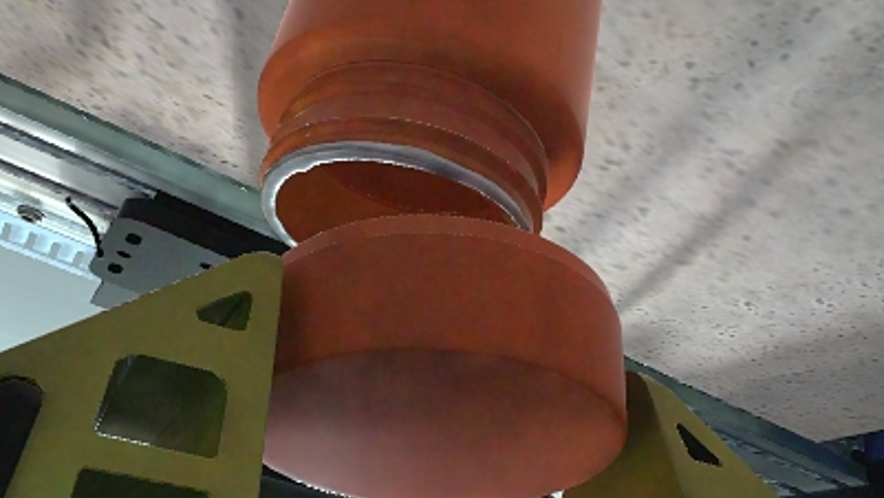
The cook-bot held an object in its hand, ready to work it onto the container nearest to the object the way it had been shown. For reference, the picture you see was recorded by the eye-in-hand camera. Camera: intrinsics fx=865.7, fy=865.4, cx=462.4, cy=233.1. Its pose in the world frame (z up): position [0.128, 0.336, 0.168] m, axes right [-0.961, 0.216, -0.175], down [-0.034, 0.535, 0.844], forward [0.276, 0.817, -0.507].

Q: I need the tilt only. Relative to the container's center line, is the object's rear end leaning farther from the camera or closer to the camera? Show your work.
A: If it were straight, the object would be seen about 66° from end-on
It's seen about 59° from end-on
Its rear end leans 66 - 59 = 7° closer to the camera, so its leading end points farther from the camera
=> closer
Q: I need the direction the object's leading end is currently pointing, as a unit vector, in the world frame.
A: [0.17, 0.06, -0.98]
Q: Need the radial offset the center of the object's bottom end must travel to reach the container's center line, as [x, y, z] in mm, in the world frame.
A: [8.1, -3.3, 0.0]
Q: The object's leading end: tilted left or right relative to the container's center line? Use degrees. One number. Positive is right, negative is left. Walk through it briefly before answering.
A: Leading end at (436, 321)
10 mm back along its center line: (433, 385)
If it were straight, that would be at (422, 387)
The difference has a component of 9.8 px right
At about 7.39 px/mm, that's 9.8 / 7.39 = 1.3 mm
Its rear end leans asin(1.3 / 10) = 7° that way, so its leading end points left
=> -7
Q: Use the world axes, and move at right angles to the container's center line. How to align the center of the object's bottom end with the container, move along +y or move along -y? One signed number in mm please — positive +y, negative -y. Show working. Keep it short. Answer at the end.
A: Move right ≈ -8.7 mm, along [-0.93, 0.37, 0.00]
Move farther from the camera ≈ -0.1 mm, along [0.37, 0.93, 0.00]
y: -8.7 × 0.37 + -0.1 × 0.93 = -3.3 mm
=> -3.3
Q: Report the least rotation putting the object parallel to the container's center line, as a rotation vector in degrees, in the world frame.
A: [-4, 10, 0]
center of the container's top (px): (394, 234)
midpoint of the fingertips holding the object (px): (448, 330)
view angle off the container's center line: 61 degrees
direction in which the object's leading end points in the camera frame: [0.03, -0.80, 0.60]
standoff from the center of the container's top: 12.2 mm
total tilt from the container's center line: 10 degrees
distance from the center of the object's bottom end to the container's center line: 8.7 mm
